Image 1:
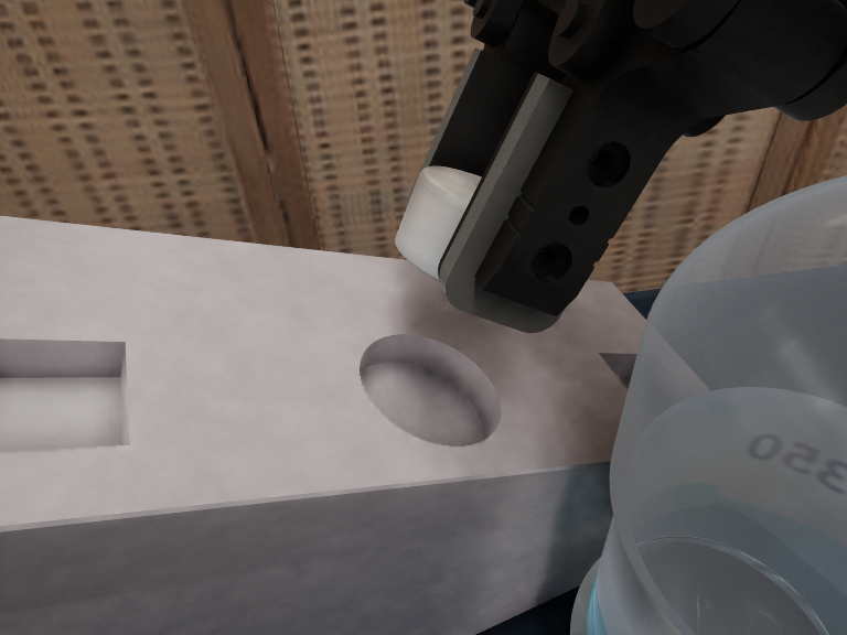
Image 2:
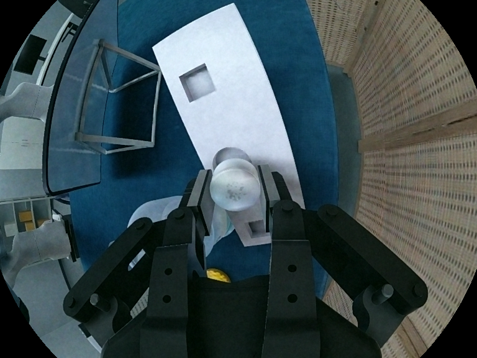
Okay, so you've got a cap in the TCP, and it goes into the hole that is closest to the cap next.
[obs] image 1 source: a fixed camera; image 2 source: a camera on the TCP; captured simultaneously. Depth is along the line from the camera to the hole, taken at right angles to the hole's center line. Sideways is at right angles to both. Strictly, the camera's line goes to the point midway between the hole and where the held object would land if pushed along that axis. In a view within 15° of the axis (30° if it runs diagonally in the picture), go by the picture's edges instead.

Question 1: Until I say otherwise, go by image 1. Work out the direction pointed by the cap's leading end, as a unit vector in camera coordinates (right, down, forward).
[-0.35, 0.84, 0.41]

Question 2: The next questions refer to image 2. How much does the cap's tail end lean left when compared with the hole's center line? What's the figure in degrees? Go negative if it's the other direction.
-9

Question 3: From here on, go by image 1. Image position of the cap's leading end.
[465, 265]

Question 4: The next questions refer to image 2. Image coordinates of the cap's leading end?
[235, 179]

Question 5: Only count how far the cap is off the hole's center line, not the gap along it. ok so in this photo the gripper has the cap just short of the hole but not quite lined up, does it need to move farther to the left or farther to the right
farther to the left

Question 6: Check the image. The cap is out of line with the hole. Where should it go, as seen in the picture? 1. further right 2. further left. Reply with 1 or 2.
2

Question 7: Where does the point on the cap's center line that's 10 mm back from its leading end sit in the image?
[235, 187]

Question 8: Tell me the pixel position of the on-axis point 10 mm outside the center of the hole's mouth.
[229, 171]

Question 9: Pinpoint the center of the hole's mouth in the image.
[231, 166]

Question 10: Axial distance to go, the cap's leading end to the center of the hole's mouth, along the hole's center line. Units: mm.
25.7 mm

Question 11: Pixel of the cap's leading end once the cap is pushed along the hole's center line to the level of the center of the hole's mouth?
[241, 163]

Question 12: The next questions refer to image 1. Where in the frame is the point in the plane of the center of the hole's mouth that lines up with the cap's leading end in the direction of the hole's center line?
[419, 358]

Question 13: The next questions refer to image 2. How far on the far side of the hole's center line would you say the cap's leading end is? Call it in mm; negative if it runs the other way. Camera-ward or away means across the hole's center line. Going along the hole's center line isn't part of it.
-5.6

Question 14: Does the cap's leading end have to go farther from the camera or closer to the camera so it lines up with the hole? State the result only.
Farther

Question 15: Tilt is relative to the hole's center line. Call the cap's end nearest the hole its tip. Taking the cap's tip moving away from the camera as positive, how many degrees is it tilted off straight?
4°

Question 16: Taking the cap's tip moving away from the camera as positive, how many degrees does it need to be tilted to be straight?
-4°

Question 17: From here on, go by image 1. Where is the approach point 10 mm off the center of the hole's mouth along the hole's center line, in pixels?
[450, 351]

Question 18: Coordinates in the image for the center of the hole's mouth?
[432, 385]
